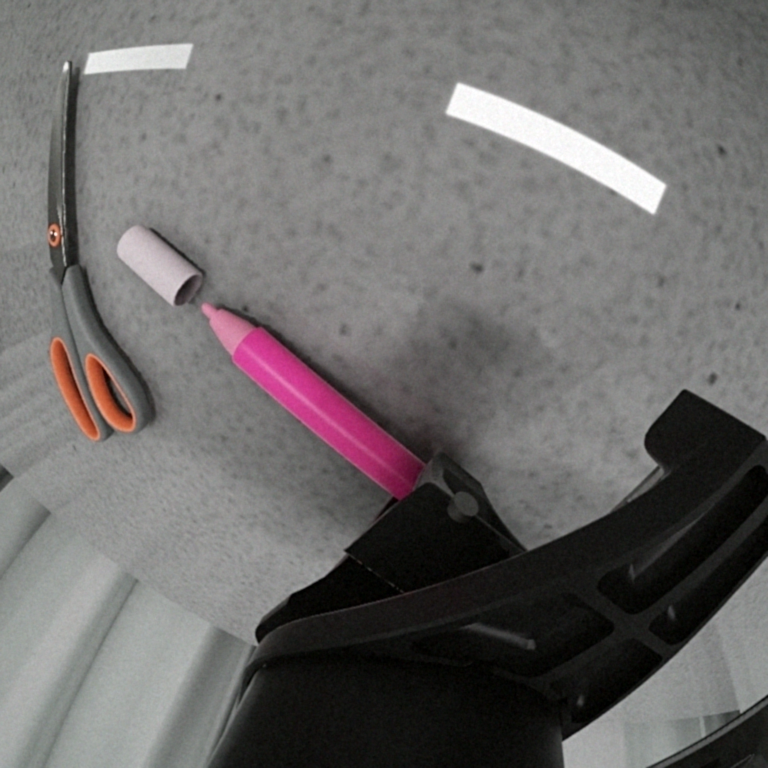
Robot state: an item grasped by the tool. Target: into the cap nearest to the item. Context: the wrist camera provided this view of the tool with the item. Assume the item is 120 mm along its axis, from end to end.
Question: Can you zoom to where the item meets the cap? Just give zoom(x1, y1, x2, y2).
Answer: zoom(140, 240, 270, 370)
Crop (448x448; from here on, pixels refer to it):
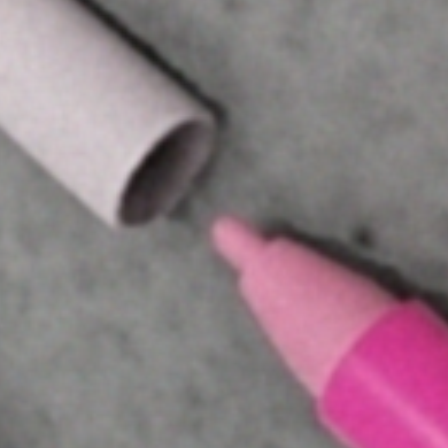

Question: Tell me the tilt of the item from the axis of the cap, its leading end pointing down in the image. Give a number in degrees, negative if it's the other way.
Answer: -2

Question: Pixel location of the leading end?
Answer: (221, 225)

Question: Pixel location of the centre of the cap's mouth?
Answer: (165, 173)

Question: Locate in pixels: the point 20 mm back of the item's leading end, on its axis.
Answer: (351, 343)

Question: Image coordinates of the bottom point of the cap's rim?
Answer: (123, 225)

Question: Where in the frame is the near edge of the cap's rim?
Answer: (144, 155)

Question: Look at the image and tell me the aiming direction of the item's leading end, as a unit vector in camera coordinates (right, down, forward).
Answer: [-0.77, -0.64, -0.05]

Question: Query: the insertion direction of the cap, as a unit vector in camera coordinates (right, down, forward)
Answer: [-0.77, -0.62, -0.13]

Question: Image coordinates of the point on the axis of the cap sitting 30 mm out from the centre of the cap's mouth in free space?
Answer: (364, 340)

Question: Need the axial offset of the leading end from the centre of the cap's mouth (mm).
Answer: 9.9

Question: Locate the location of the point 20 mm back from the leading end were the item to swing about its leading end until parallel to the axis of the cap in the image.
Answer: (358, 340)

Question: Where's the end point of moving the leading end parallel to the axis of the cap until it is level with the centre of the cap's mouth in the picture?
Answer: (158, 172)

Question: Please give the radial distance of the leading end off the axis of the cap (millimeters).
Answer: 1.7

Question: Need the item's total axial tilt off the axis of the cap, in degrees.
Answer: 5
